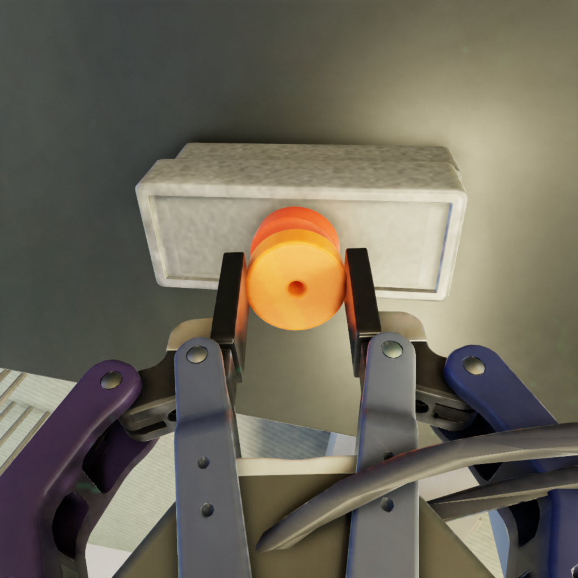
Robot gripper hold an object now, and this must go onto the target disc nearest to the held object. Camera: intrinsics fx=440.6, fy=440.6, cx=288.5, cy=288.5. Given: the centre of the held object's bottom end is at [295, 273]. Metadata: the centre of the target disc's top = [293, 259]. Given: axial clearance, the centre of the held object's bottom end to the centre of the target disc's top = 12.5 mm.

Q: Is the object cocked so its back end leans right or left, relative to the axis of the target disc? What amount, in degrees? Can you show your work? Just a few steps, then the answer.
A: Leading end at [295, 273]
10 mm back along its center line: [296, 286]
If it were straight, that would be at [291, 288]
The difference has a component of 3.7 px right
At about 3.01 px/mm, that's 3.7 / 3.01 = 1.2 mm
Its back end leans asin(1.2 / 10) = 7° that way, so its leading end points left
Answer: 7 degrees right
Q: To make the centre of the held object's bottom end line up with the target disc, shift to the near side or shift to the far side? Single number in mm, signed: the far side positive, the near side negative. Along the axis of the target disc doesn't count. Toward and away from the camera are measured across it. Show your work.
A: Leading end at [295, 273], target disc at [293, 259]
Gap along the axis ≈ 12.5 mm
Pushed straight on, it lands at [299, 256]
Its miss has a component of 5.0 px to the near side
Scale that way ≈ 2.31 px/mm
Offset = 5.0 / 2.31 = 2.2 mm
Answer: +2.2
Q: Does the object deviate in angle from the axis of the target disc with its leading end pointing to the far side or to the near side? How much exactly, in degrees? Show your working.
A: If it were straight, the object would be seen about 32° from end-on
It's seen about 27° from end-on
Its back end leans 32 - 27 = 5° to the near side, so its leading end points to the far side
Answer: 5 degrees to the far side
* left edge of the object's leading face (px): [248, 263]
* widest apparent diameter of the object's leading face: 96 px
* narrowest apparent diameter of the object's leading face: 86 px
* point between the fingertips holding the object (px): [295, 272]
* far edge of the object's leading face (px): [285, 313]
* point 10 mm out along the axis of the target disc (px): [289, 273]
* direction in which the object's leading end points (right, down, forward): [0.00, -0.49, 0.87]
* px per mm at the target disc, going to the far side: 2.3
